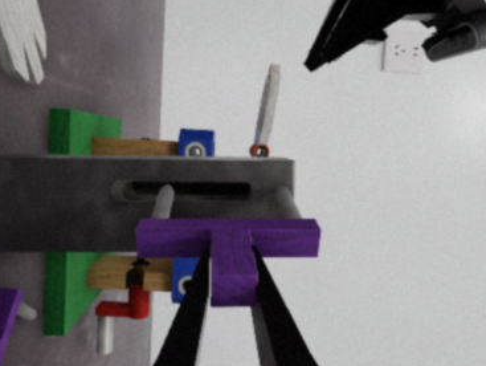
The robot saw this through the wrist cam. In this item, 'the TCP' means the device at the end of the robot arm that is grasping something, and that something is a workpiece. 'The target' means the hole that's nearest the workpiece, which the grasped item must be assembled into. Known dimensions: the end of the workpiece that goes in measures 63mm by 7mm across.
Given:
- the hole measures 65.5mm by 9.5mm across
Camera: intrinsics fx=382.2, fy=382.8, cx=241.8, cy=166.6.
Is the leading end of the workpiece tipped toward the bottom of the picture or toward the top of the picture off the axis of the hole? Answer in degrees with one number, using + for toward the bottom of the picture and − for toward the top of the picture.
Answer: -16
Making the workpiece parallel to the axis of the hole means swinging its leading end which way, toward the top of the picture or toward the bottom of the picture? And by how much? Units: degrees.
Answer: 16° down
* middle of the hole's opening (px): [187, 191]
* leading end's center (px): [225, 187]
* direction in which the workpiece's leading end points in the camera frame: [-0.08, -0.35, 0.94]
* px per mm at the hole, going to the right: 2.0
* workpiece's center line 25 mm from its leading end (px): [227, 210]
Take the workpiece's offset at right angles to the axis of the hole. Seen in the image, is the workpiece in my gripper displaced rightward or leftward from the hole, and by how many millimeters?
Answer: Rightward, 19.1 mm
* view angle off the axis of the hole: 10°
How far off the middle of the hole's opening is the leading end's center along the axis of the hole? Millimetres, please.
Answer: Unclear when looking along the axis: about 0 to 6 mm. A side view would settle it.
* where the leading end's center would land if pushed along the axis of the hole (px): [225, 186]
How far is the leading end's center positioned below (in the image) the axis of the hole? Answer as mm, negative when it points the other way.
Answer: -2.1
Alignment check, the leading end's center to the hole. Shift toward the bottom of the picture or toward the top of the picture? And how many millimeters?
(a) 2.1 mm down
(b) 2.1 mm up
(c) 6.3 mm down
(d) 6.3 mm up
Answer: a
